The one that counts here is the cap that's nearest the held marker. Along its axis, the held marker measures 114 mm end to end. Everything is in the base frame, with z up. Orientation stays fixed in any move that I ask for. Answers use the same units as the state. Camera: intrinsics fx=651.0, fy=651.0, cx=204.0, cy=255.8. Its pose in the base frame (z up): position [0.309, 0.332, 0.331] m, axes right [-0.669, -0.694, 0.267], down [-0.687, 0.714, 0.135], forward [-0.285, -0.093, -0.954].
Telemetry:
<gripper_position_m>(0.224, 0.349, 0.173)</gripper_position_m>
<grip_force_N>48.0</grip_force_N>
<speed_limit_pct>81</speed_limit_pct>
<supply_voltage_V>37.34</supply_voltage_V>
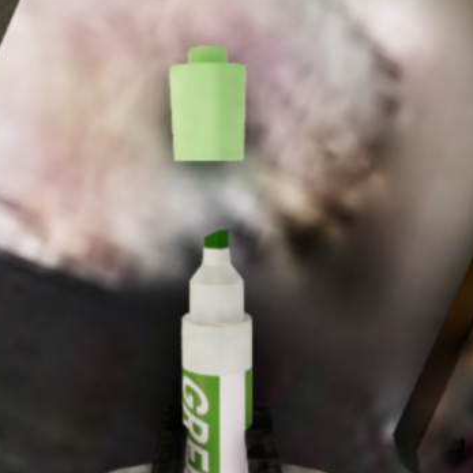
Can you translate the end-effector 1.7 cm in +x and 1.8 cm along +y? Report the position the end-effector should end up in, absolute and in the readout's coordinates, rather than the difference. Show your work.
Now at (0.224, 0.349, 0.173)
Move by (0.017, 0.018, 0.000)
x: 0.224 + 0.017 = 0.241
y: 0.349 + 0.018 = 0.367
z: 0.173 + 0.000 = 0.173
=> (0.241, 0.367, 0.173)
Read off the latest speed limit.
81%
